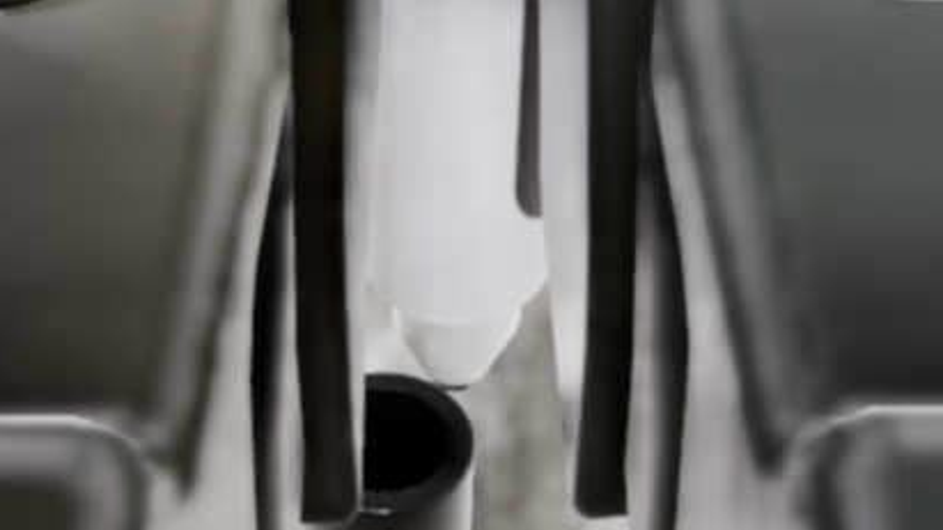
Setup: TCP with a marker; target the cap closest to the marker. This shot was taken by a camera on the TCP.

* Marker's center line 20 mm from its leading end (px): (458, 197)
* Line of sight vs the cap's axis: 39 deg
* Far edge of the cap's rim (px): (385, 388)
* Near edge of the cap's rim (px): (381, 492)
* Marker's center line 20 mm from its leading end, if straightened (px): (466, 130)
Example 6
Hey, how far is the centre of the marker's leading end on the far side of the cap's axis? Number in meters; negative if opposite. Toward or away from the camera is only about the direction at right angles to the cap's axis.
0.003
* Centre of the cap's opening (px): (383, 439)
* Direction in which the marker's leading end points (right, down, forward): [0.03, 0.44, 0.90]
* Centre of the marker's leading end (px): (455, 388)
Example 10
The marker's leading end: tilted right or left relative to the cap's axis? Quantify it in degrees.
1 deg right
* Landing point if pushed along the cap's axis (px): (454, 400)
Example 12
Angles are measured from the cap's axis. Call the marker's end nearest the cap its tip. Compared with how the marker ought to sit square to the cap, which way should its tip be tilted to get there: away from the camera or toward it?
Toward it
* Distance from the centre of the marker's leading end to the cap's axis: 0.005 m
